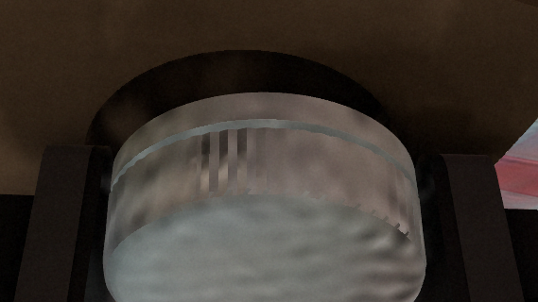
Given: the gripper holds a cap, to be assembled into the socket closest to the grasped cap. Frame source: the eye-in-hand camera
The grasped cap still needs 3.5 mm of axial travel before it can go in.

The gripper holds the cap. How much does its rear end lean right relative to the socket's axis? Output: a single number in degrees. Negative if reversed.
-0.9
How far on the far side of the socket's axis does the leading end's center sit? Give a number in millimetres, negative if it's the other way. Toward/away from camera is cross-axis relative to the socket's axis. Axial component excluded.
-0.6
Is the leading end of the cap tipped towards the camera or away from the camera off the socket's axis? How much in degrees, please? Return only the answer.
6.1° towards
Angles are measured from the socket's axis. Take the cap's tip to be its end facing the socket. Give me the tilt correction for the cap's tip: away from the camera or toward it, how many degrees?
Away from the camera, 6.1°
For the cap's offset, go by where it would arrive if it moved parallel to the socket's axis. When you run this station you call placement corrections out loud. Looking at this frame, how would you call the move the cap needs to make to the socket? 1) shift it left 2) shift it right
1
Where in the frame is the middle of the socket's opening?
(240, 169)
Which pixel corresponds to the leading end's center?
(261, 188)
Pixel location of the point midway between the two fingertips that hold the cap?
(261, 236)
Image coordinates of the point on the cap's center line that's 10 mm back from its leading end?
(261, 262)
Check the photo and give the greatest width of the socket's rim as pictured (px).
317
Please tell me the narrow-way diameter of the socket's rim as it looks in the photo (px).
210
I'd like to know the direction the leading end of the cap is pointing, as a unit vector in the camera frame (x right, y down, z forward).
[0.04, -0.79, 0.62]
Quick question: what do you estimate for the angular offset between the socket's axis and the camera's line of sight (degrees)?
48.6
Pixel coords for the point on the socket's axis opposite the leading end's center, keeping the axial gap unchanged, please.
(240, 191)
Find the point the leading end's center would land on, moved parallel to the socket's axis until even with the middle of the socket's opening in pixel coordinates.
(260, 165)
